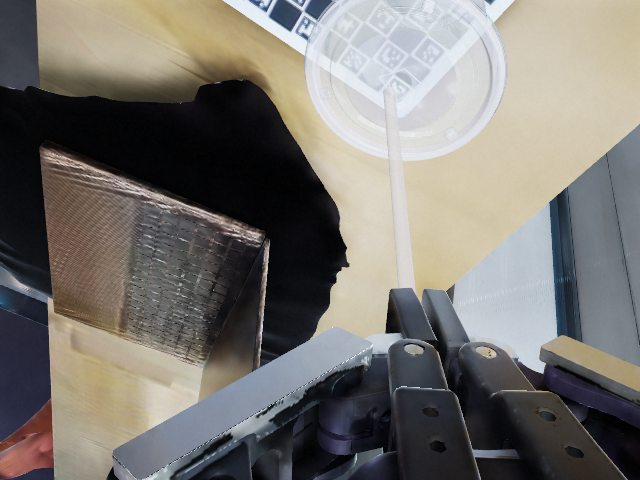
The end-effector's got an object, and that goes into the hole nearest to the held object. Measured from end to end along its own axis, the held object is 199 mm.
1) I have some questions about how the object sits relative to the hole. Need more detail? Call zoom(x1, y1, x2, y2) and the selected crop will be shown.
zoom(330, 50, 430, 150)
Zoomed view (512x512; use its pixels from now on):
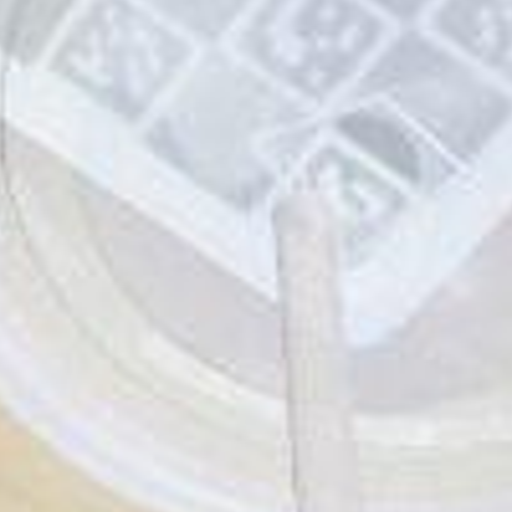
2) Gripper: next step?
Tilt the object's tail end 11° to the left, pivoting on its leading end. Shift the object 3.3 mm to the right. Then push it straight in.
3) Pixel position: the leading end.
(302, 214)
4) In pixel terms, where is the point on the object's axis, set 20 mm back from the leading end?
(313, 337)
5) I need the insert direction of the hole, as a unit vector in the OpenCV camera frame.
[0.23, -0.73, 0.64]
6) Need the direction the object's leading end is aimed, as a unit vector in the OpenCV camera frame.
[0.04, -0.75, 0.66]
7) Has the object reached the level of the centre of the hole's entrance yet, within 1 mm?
no
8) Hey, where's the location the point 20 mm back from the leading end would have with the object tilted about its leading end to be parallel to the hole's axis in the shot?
(271, 332)
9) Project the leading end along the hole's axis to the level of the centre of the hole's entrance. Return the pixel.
(312, 179)
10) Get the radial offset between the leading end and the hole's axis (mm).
3.5
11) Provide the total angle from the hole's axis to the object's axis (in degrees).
11
